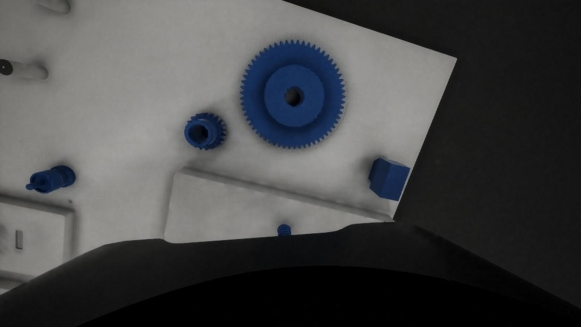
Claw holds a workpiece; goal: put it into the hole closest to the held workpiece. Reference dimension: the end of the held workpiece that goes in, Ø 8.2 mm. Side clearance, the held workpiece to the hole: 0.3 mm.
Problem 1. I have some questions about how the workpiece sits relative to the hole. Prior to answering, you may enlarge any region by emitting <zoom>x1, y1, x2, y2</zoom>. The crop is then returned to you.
<zoom>240, 160, 340, 260</zoom>
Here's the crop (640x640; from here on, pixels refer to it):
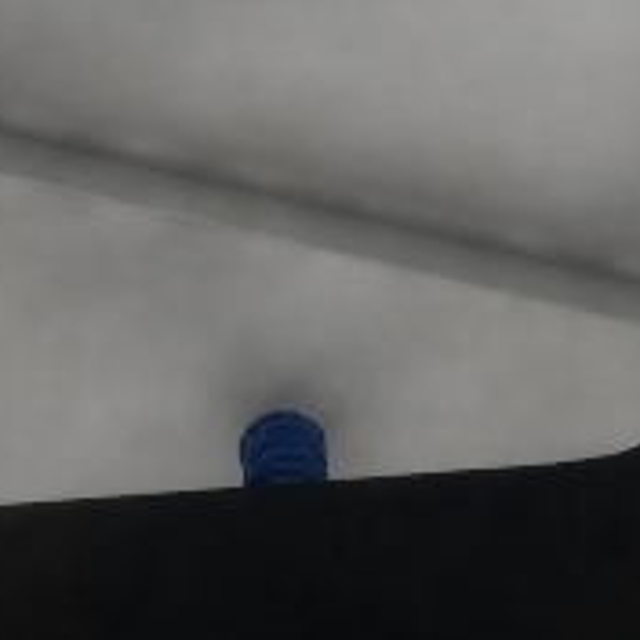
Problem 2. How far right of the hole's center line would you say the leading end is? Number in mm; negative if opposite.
0.2
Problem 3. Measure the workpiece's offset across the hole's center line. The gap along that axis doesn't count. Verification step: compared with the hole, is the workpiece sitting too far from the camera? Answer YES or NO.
NO
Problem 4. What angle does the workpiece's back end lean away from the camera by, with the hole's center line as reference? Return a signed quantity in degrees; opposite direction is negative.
1
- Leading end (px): (284, 444)
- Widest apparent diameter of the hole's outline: 86 px
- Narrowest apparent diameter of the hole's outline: 77 px
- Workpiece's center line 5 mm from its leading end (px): (285, 471)
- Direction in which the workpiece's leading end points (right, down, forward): [-0.04, -0.25, 0.97]
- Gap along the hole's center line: 3.1 mm
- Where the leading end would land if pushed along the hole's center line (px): (283, 428)
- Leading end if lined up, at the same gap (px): (283, 467)
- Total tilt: 1°
